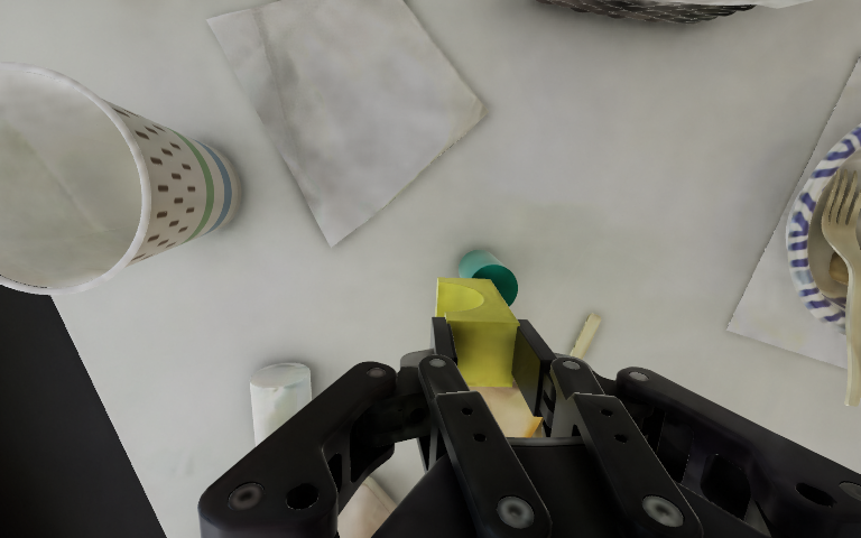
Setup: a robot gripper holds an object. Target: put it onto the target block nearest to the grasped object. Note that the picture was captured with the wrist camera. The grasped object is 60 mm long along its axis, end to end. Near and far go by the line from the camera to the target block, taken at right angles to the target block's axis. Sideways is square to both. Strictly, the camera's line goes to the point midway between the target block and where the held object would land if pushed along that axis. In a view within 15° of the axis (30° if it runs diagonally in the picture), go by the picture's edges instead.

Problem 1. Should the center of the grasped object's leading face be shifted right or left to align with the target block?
right
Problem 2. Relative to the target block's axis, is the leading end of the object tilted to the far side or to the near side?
near side
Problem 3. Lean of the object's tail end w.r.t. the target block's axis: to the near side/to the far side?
far side
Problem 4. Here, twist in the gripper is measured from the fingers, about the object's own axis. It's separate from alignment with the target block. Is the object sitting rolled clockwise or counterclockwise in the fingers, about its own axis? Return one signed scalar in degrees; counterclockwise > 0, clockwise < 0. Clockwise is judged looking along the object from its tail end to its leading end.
0
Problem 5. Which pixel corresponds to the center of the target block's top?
x=493, y=289
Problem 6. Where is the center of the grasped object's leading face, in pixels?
x=462, y=303
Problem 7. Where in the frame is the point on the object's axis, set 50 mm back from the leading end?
x=476, y=343
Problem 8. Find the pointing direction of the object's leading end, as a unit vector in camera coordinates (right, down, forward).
[-0.05, -0.27, 0.96]
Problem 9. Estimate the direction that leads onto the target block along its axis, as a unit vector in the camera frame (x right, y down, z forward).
[-0.03, -0.19, 0.98]
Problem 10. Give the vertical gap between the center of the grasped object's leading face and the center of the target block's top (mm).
3.6 mm
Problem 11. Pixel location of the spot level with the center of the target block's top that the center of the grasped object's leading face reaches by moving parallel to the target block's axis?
x=461, y=301
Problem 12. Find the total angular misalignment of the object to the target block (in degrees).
5°
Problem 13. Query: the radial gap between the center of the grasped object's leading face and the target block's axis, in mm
19.1 mm
